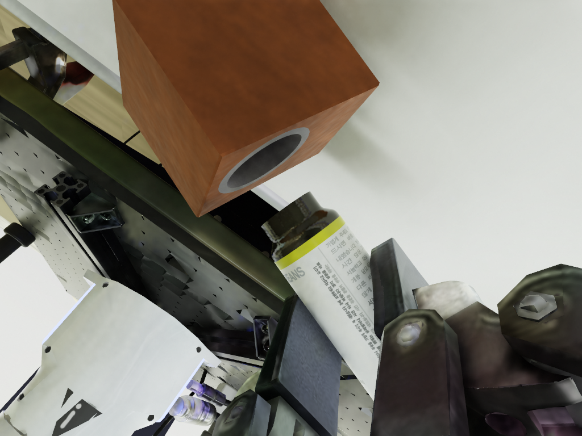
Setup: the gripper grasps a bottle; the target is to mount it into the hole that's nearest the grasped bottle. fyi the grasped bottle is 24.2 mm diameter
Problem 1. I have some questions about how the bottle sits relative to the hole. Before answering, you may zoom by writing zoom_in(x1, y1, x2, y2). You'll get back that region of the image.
zoom_in(90, 30, 420, 360)
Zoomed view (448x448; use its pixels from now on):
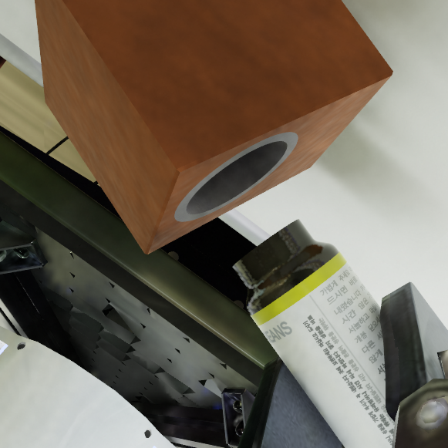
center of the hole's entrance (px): (237, 179)
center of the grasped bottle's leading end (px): (265, 243)
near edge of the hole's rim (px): (228, 164)
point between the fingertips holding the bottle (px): (356, 356)
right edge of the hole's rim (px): (287, 145)
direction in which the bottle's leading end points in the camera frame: [-0.59, -0.81, 0.03]
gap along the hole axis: 1.47 cm
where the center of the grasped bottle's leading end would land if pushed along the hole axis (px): (229, 189)
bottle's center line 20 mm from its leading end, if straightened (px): (317, 318)
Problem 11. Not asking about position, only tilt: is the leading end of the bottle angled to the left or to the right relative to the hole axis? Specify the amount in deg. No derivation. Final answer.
2° left
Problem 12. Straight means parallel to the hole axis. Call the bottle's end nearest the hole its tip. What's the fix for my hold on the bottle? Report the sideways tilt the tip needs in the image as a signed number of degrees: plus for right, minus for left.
2°
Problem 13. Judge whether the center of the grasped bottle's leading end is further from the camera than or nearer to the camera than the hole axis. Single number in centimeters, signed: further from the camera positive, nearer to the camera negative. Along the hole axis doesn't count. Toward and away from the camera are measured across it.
0.28
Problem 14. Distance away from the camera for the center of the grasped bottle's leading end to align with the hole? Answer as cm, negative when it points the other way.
-0.28
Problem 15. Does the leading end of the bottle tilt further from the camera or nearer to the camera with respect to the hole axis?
nearer
